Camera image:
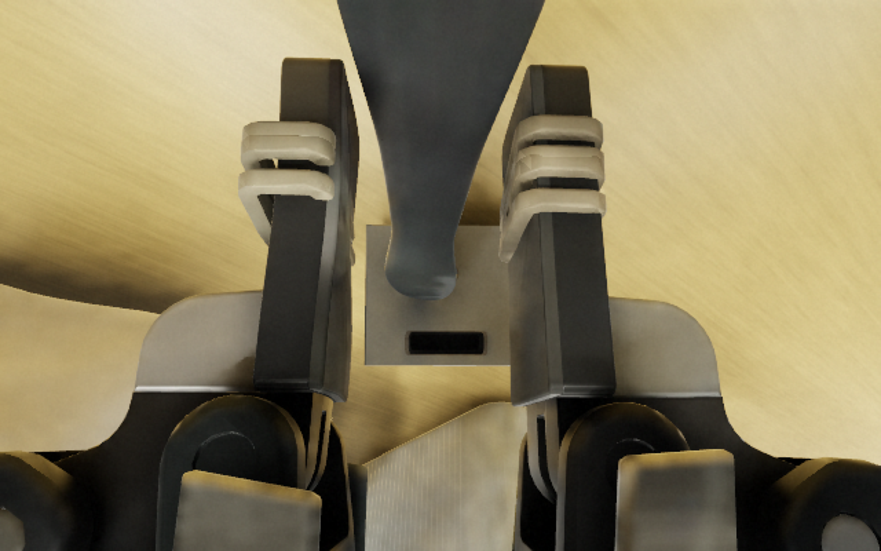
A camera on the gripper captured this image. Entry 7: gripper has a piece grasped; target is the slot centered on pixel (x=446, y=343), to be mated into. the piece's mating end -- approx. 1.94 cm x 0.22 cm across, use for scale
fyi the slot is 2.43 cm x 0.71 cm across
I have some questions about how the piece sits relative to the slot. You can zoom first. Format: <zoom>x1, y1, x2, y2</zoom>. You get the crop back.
<zoom>330, 150, 550, 370</zoom>
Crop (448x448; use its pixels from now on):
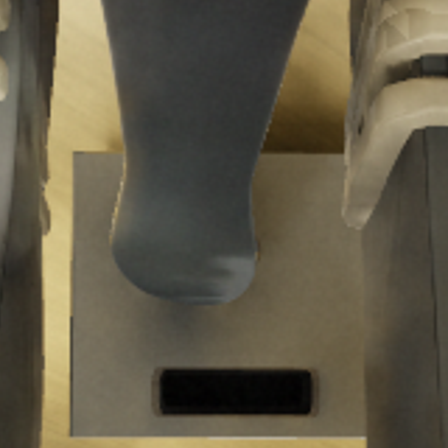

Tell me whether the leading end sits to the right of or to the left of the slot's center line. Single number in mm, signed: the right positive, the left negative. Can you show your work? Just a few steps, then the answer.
Leading end at x=182, y=297, slot at x=235, y=392
Gap along the axis ≈ 0.5 mm
Pushed straight in, it lands at x=182, y=297
Its miss has a component of 53.1 px to the left
Scale that way ≈ 6.31 px/mm
Offset = 53.1 / 6.31 = 8.4 mm
So: -8.4

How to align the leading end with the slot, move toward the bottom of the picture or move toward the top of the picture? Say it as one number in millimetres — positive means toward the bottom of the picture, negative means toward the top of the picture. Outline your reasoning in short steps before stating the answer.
Leading end at x=182, y=297, slot at x=235, y=392
Gap along the axis ≈ 0.5 mm
Pushed straight in, it lands at x=182, y=297
Its miss has a component of 95.0 px toward the top of the picture
Scale that way ≈ 6.33 px/mm
Offset = 95.0 / 6.33 = 15.0 mm
So: 15.0

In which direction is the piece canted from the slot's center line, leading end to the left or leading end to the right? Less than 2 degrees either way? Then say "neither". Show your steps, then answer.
Leading end at x=182, y=297
50 mm back along its center line: x=188, y=205
If it were straight, that would be at x=177, y=287
The difference has a component of 10.4 px to the right
At about 8.66 px/mm, that's 10.4 / 8.66 = 1.2 mm
Its tail end leans asin(1.2 / 50) = 1° that way, so its leading end points to the left
So: neither

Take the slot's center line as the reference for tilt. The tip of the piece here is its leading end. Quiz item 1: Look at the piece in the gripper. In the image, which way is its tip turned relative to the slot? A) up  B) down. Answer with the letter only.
B

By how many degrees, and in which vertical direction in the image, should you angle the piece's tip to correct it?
11° up

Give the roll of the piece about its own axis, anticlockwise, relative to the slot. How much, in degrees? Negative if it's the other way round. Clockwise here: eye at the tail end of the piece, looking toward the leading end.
-9
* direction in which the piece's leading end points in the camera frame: [-0.05, 0.25, 0.97]
